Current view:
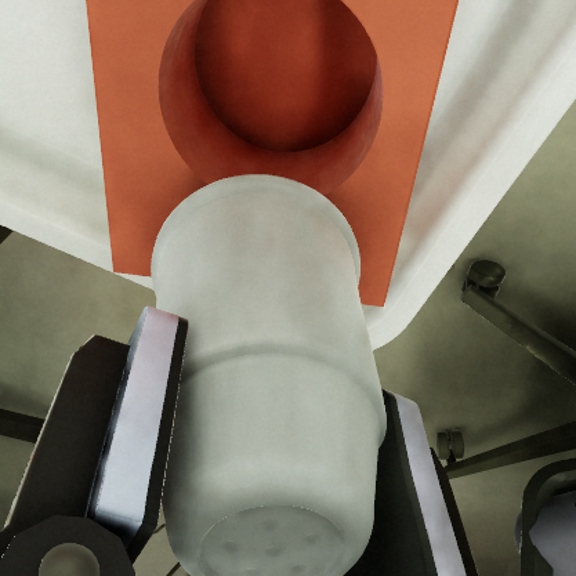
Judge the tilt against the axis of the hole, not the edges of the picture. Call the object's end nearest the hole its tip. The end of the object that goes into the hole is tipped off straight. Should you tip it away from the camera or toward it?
toward

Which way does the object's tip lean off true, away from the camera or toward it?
Away

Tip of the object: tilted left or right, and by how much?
Left by 8°

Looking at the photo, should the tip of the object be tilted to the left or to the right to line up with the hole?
To the right.

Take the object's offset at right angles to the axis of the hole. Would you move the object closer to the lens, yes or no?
Yes

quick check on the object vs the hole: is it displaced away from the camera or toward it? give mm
away from the camera, 32.2 mm

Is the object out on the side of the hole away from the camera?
Yes
